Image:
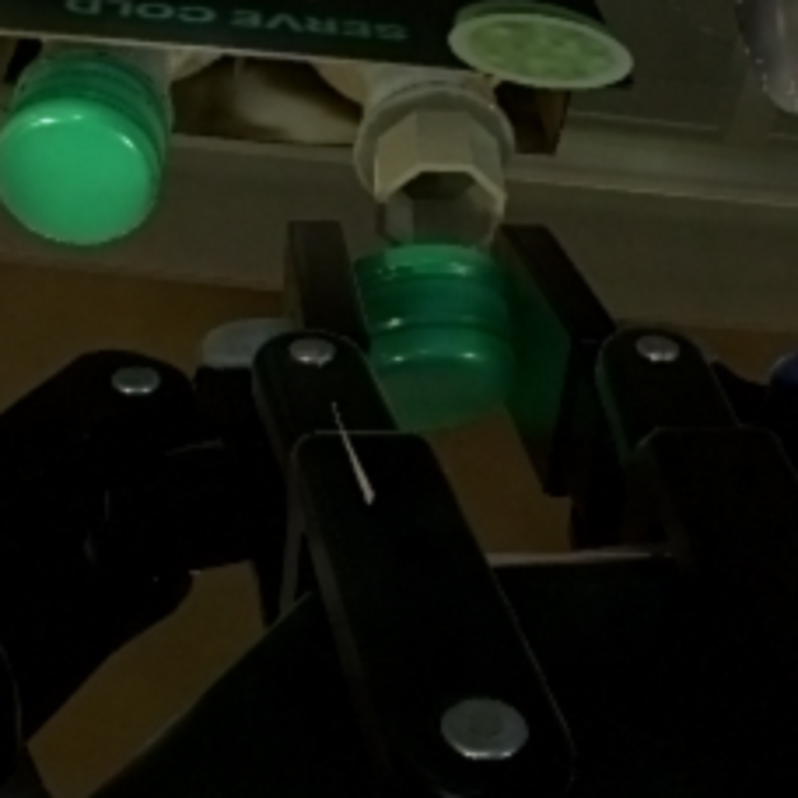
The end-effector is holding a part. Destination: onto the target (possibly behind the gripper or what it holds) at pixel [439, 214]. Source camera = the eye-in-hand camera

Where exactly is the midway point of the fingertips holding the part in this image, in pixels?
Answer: [414, 283]

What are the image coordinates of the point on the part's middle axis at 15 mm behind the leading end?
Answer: [423, 385]

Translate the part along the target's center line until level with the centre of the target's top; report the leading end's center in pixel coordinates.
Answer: [410, 215]

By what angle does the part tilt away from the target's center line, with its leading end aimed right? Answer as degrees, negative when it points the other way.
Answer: -1.5

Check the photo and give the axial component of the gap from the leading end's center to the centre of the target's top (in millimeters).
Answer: 16 mm

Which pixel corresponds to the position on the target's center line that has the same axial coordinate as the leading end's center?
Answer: [446, 285]

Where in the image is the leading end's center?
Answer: [414, 287]

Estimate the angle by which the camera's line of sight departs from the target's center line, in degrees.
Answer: 39.3°

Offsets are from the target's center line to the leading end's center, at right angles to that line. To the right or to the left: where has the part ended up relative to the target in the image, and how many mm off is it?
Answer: To the left, 4 mm

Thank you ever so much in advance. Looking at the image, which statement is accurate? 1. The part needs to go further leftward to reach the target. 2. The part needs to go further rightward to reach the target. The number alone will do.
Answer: 2

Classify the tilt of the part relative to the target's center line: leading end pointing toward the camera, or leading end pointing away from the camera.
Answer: Toward
